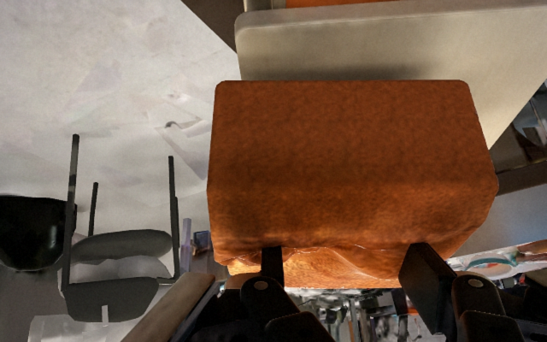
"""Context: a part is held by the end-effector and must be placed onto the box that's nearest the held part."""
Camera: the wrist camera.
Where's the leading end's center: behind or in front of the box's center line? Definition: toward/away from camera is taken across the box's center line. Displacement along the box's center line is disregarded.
In front
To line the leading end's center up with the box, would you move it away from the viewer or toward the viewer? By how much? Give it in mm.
17 mm away
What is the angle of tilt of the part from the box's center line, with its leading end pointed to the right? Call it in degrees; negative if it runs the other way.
2
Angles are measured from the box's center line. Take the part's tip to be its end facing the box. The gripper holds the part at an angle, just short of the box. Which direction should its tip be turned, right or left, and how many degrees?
Left, 2 degrees
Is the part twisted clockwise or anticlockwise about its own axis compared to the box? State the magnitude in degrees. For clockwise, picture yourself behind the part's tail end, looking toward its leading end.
3° clockwise
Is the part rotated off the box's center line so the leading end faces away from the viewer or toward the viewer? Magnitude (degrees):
1° away
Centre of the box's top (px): x=382, y=127
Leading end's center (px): x=324, y=149
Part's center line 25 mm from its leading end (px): x=328, y=193
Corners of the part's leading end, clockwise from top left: x=217, y=76, x=465, y=76, x=392, y=195, x=234, y=195
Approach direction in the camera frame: [-0.06, -0.88, 0.48]
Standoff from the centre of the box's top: 17 mm
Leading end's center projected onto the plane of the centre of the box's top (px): x=321, y=121
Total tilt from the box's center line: 2°
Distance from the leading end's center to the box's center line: 36 mm
